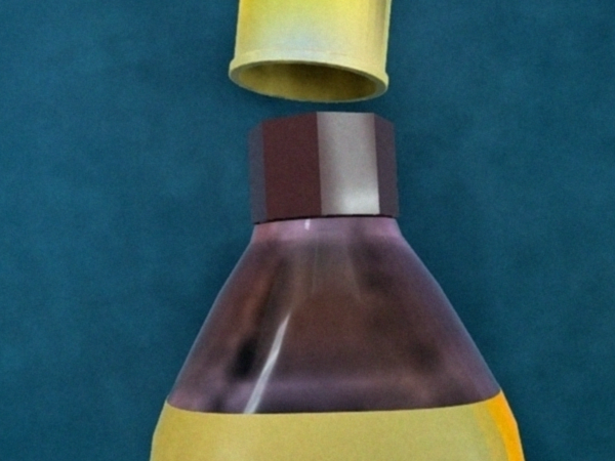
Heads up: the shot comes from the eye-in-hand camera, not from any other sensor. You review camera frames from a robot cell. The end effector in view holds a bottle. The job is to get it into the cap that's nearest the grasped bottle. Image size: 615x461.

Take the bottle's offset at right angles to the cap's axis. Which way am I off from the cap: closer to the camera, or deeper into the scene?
Closer to the camera.
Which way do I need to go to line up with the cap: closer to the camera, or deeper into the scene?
Deeper into the scene.
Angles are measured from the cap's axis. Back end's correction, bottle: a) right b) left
b
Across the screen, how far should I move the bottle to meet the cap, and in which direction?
3.1 mm to the left
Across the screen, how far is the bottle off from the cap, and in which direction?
3.1 mm to the right
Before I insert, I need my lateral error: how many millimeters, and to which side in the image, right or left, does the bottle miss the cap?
3.1 mm, right
